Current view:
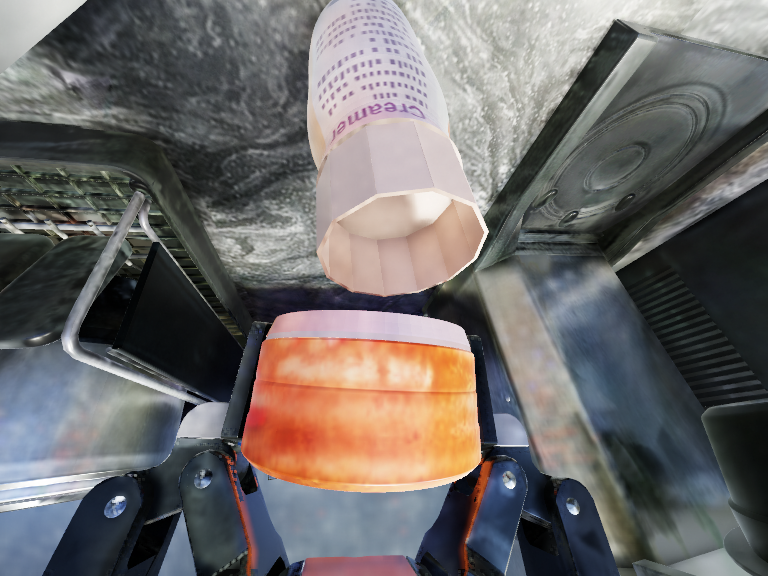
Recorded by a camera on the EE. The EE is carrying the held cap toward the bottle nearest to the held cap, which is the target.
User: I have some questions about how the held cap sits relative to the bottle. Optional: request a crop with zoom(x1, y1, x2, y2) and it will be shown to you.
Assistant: zoom(160, 140, 550, 530)
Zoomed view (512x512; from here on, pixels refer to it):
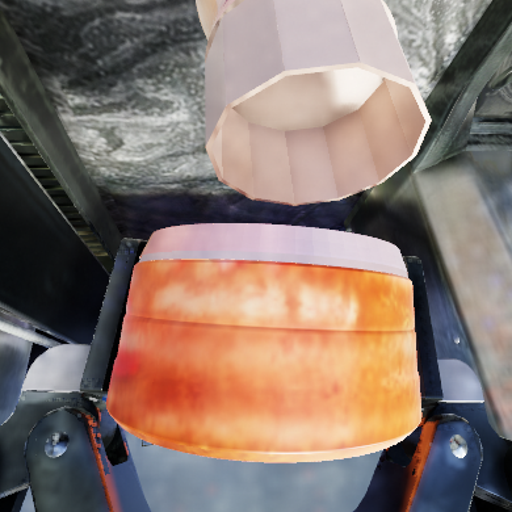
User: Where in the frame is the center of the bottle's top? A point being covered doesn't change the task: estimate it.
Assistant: x=318, y=151
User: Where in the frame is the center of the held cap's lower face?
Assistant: x=276, y=249
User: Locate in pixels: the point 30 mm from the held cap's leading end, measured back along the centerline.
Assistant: x=268, y=367
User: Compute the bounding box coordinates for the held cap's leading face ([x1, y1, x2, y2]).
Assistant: [150, 222, 401, 263]
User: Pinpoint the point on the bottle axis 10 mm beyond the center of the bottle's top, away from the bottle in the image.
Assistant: x=324, y=179
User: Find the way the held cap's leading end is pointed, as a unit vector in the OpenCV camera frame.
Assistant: [0.05, -0.96, 0.29]
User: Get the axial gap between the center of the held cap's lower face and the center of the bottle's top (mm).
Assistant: 25.8 mm
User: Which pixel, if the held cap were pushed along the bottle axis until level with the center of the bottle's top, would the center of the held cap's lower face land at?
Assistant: x=268, y=171
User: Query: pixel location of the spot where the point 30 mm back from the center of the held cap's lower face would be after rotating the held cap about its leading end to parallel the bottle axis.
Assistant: x=289, y=367
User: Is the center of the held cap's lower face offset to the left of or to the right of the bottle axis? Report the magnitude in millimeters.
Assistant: Left, 16.1 mm
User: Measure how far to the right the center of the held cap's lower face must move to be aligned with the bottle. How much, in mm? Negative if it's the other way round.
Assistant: +16.1
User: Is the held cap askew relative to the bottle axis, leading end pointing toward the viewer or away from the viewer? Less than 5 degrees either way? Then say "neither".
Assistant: Toward
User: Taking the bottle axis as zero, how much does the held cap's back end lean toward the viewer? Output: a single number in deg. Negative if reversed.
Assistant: -13
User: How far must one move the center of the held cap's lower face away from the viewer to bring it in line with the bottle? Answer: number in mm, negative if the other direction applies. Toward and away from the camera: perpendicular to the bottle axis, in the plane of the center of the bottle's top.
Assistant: -6.6
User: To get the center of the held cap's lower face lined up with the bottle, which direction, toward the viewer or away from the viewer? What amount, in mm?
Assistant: Toward, 6.6 mm
